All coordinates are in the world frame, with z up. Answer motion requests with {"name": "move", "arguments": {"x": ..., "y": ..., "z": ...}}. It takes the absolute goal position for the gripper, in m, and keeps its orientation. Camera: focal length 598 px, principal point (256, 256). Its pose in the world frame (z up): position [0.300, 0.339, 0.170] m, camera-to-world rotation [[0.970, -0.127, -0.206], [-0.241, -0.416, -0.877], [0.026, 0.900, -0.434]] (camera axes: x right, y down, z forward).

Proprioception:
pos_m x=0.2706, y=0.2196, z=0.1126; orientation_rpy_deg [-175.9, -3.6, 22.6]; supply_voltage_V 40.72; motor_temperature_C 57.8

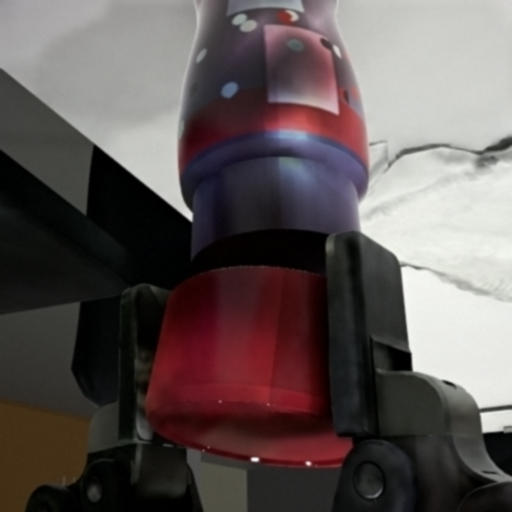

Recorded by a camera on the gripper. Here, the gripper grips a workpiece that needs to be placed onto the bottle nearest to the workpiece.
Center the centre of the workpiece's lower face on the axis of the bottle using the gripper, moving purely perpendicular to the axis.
{"name": "move", "arguments": {"x": 0.2717, "y": 0.2193, "z": 0.1126}}
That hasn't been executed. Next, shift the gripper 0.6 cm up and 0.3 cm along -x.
{"name": "move", "arguments": {"x": 0.2676, "y": 0.2196, "z": 0.1186}}
